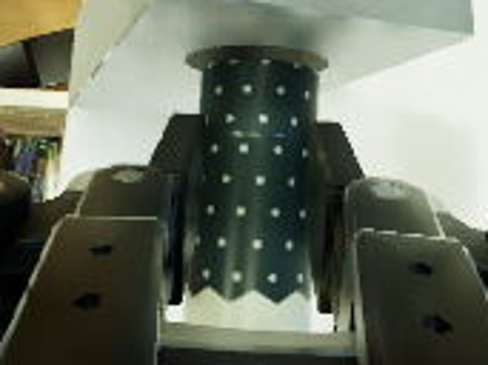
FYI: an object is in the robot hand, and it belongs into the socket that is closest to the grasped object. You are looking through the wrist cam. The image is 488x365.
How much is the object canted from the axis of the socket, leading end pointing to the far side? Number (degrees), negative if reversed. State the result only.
-1
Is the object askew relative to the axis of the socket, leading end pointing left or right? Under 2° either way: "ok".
ok
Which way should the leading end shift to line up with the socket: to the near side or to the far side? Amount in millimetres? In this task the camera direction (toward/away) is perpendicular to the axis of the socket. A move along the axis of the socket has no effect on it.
Unclear from this view: somewhere between 8.0 mm to the near side and 4.0 mm to the far side. A closer look or another angle would help.
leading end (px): (260, 71)
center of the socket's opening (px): (256, 63)
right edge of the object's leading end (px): (319, 74)
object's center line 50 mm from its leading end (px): (250, 313)
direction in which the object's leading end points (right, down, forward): [0.04, -0.97, 0.24]
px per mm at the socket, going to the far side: 1.1
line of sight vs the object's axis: 78°
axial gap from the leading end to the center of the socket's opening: 1.3 mm
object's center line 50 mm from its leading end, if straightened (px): (254, 314)
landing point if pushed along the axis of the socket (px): (260, 65)
